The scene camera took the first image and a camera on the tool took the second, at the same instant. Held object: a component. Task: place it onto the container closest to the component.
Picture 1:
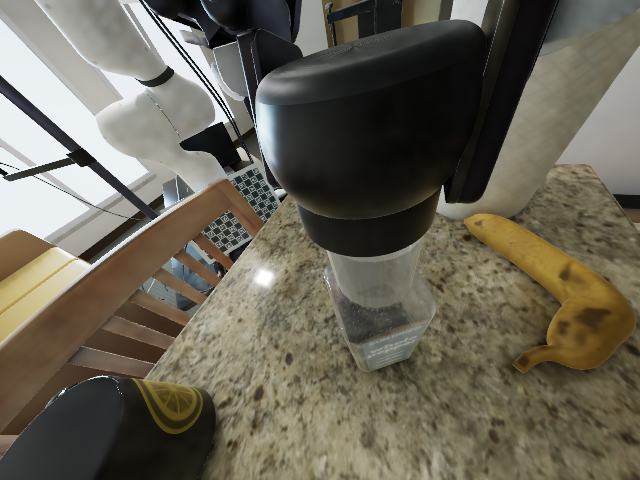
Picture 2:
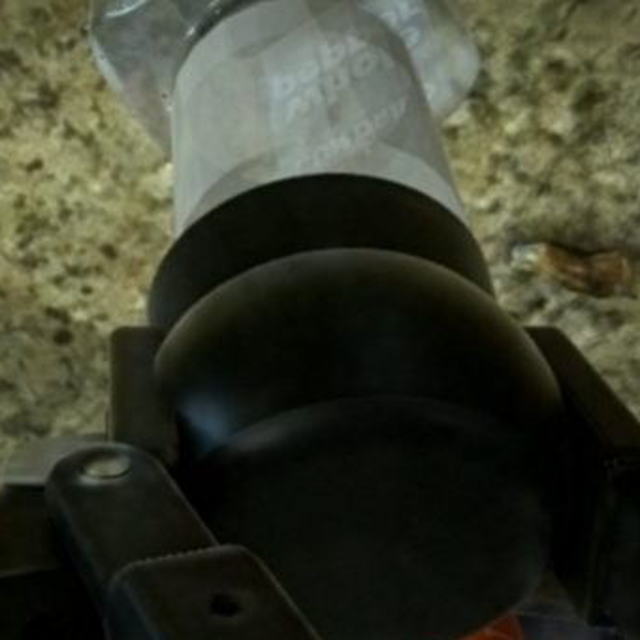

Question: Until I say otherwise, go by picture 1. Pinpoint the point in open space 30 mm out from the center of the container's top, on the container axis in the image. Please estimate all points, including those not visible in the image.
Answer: [365, 148]
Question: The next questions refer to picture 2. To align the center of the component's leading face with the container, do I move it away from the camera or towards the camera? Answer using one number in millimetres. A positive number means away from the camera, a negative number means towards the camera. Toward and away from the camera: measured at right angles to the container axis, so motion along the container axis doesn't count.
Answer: -1.8
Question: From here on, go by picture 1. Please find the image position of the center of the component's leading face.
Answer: [363, 206]
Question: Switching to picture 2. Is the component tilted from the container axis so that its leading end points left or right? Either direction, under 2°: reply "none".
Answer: none
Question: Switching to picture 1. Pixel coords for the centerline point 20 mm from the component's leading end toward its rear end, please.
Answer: [360, 154]
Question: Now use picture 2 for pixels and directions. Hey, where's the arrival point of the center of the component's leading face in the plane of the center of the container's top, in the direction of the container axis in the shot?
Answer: [309, 270]
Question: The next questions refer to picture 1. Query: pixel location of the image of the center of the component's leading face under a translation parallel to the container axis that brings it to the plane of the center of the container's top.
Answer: [364, 223]
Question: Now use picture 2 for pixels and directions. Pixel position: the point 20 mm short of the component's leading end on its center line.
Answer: [336, 414]
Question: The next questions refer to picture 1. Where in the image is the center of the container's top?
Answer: [369, 220]
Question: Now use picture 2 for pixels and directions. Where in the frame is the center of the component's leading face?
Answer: [316, 311]
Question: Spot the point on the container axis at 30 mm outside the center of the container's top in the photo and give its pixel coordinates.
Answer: [348, 407]
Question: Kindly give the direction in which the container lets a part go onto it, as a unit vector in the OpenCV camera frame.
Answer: [0.02, -0.62, 0.79]
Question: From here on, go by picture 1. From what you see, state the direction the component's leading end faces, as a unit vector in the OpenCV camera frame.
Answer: [0.21, 0.65, 0.73]
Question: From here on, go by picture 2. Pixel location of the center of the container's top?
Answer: [321, 258]
